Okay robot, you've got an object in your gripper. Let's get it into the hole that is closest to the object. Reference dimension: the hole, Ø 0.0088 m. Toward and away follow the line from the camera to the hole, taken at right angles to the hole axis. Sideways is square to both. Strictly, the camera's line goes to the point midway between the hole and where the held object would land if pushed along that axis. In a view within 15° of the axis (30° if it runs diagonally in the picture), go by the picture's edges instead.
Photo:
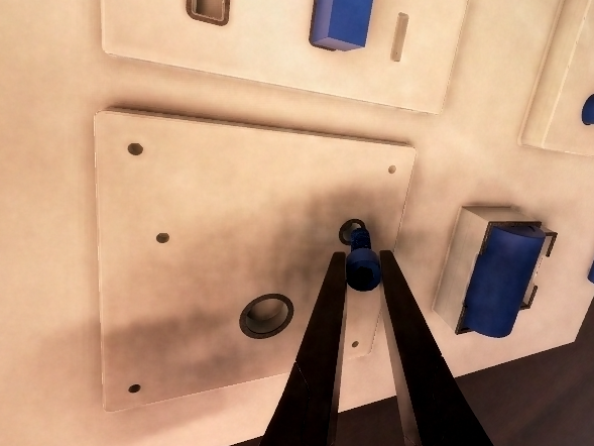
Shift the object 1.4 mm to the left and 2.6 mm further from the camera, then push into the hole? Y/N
No. That move goes the wrong way. Tilt the object's rear end 17° to the right and 14° further from the camera, pivoting on its leading end. Shift the object 1.4 mm to the left and 2.6 mm nearer to the camera. Then slide it straight in.
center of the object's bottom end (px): (360, 236)
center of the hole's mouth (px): (352, 232)
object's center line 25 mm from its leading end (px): (363, 271)
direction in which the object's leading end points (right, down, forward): [-0.02, -0.31, 0.95]
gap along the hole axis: 2.1 mm
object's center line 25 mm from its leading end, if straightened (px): (389, 268)
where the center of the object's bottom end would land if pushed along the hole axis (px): (358, 233)
